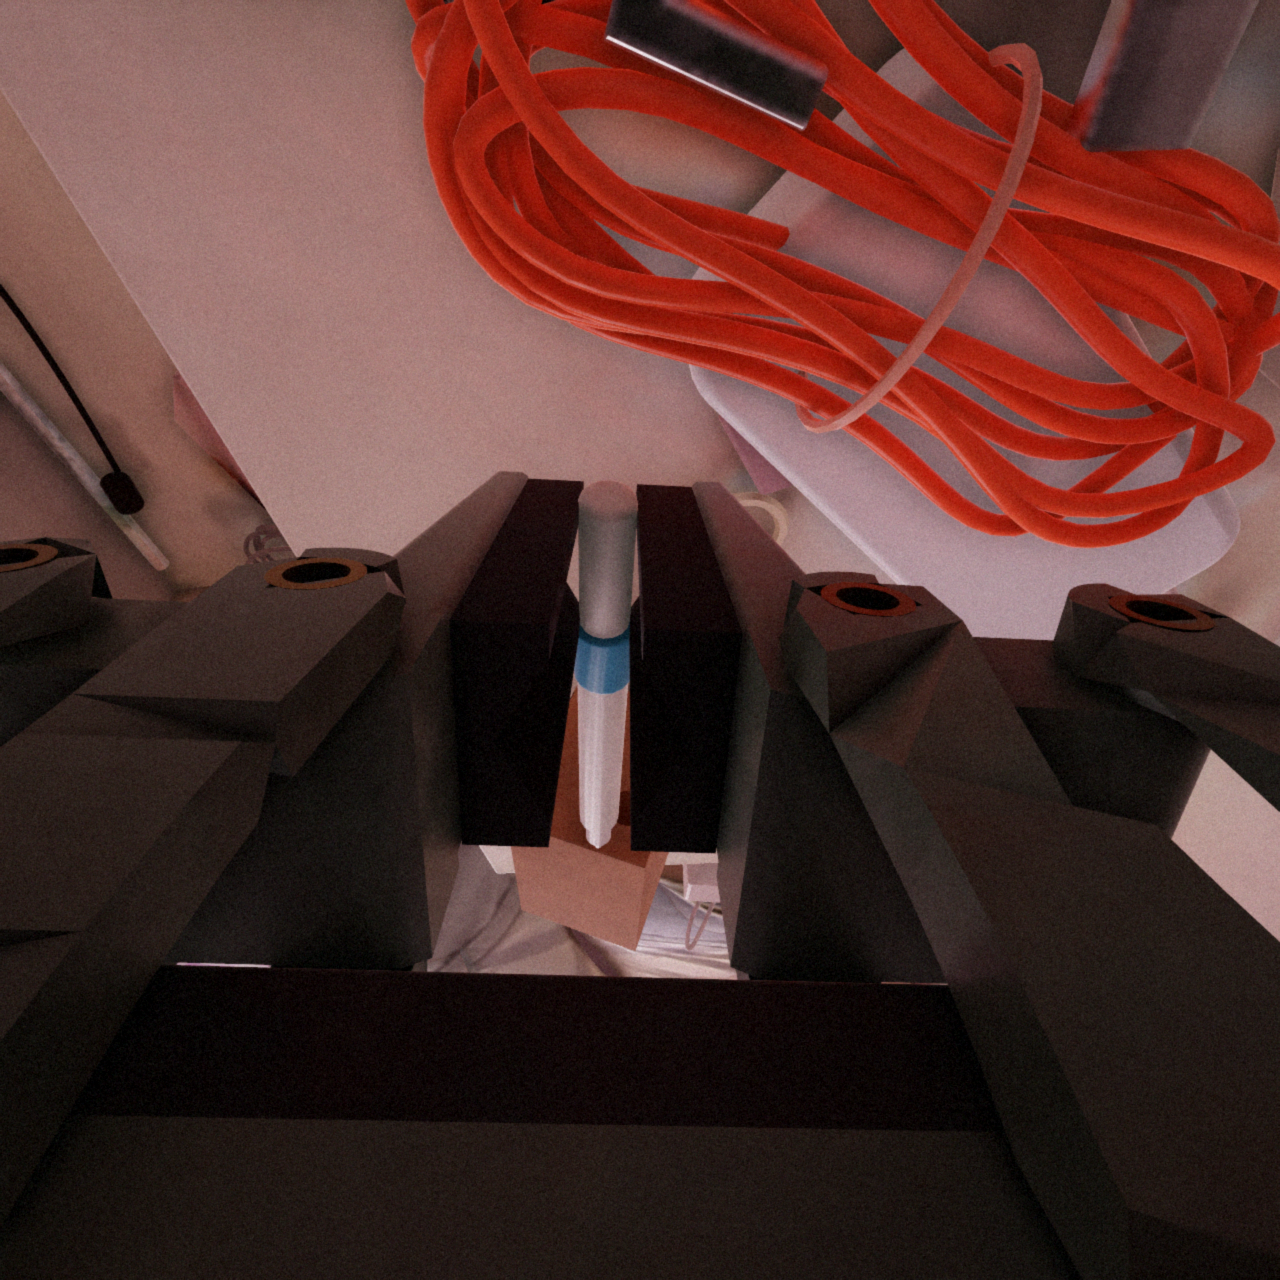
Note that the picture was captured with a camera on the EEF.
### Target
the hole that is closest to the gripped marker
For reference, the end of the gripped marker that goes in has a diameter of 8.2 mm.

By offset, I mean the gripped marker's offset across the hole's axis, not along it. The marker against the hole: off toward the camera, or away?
toward the camera
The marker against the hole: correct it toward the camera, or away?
away
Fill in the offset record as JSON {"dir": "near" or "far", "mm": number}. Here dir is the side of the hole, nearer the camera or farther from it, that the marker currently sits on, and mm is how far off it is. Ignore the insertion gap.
{"dir": "near", "mm": 13.6}
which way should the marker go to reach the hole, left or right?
right
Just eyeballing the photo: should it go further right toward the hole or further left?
It should go further right.
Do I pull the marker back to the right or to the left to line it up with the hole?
right
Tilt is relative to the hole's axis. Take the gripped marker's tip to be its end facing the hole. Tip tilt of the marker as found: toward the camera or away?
As found, the tip is tilted 3° away from the camera.
